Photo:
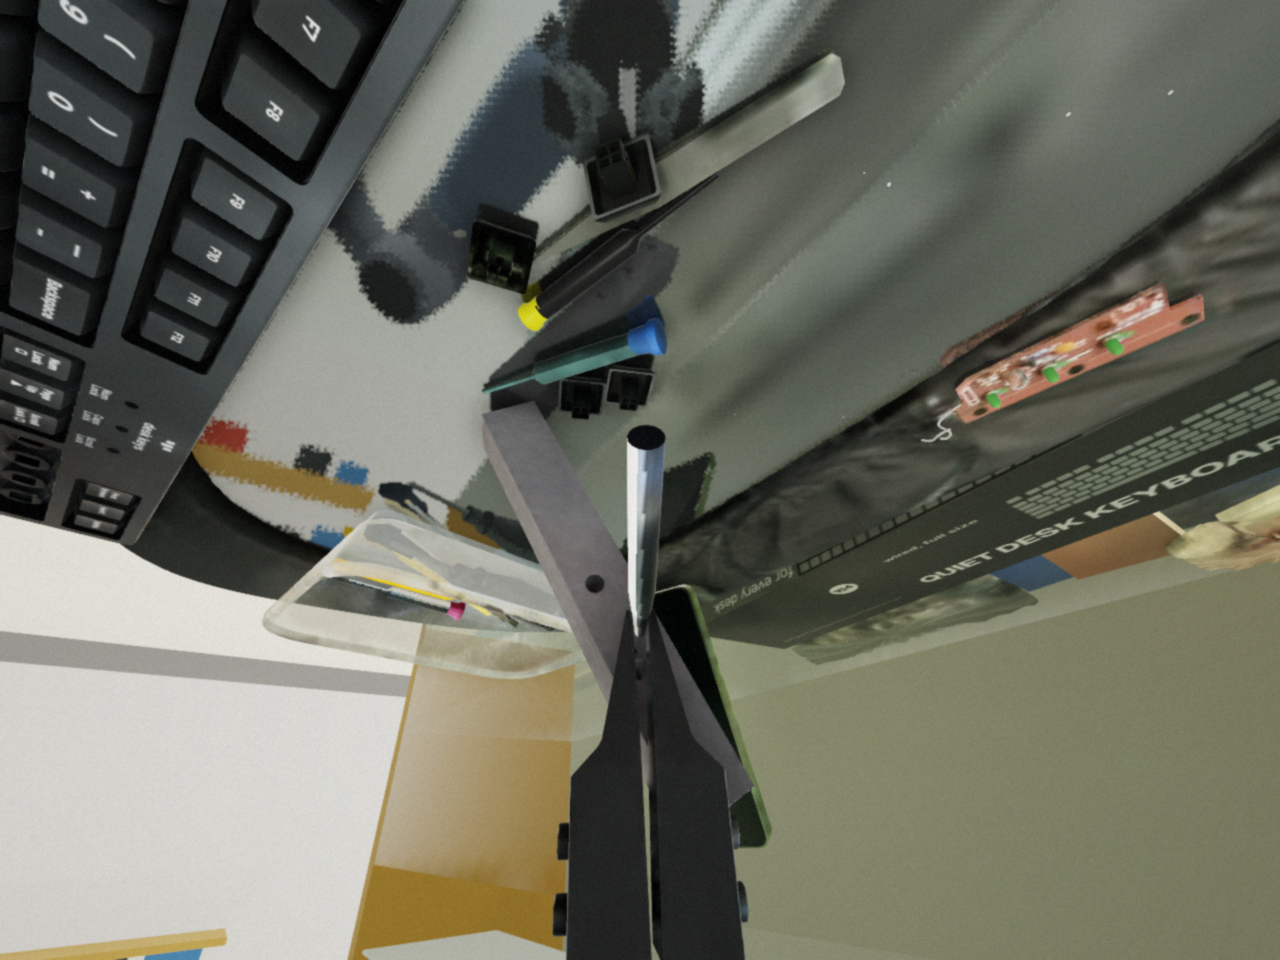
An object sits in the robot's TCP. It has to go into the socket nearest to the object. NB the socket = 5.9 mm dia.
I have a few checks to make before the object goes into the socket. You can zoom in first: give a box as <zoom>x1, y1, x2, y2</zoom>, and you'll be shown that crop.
<zoom>540, 540, 730, 730</zoom>
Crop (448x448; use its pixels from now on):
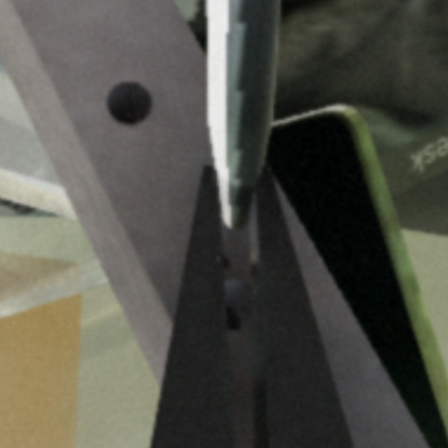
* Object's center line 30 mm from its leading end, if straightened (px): (311, 103)
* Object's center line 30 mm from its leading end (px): (242, 49)

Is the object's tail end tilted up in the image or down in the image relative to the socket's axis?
Up

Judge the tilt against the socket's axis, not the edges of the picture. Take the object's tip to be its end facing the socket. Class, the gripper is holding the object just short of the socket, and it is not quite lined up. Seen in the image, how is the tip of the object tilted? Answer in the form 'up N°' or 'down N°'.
down 9°
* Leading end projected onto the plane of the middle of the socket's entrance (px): (195, 281)
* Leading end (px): (237, 216)

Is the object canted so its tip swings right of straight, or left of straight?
Right

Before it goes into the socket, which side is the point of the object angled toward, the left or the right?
It's angled toward the right.
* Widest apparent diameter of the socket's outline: 52 px
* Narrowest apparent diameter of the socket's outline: 47 px
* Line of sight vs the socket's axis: 18°

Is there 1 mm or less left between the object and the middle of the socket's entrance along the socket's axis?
No
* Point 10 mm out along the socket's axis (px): (254, 282)
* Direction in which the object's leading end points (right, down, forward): [-0.01, 0.70, 0.71]

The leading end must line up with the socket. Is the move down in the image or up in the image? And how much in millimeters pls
Down, 2.5 mm

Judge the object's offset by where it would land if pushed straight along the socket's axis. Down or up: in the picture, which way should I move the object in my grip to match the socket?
down
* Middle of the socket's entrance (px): (236, 304)
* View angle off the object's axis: 27°
